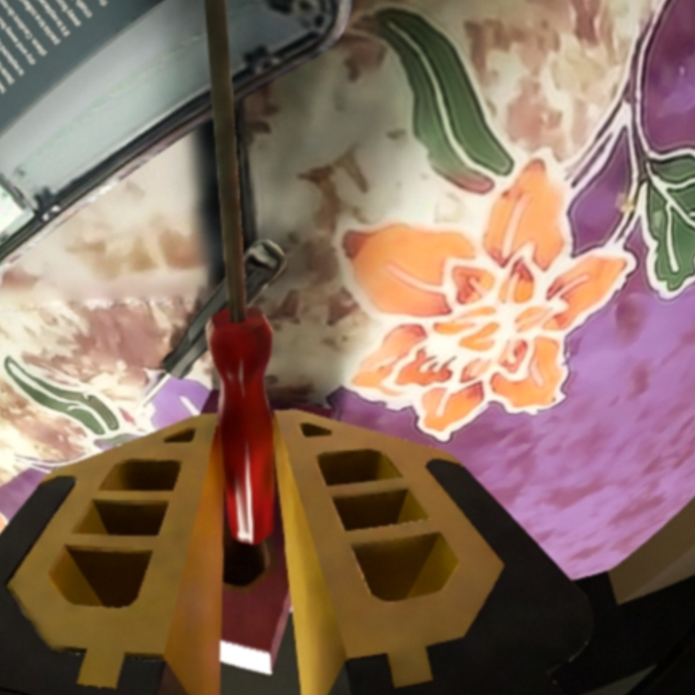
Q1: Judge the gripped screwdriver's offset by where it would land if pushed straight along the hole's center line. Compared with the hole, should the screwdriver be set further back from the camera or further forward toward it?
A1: Further forward
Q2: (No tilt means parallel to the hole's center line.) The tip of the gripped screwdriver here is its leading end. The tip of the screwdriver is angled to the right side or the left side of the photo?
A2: It is angled to the left side.
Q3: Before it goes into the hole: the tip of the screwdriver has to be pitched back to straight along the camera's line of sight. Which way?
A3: Away from the lens
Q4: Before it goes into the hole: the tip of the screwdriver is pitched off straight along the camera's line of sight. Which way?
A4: Toward the lens
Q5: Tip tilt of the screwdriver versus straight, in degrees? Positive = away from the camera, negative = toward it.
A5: -9.0°
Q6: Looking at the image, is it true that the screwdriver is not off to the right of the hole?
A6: No
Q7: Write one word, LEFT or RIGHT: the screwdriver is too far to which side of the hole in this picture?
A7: RIGHT
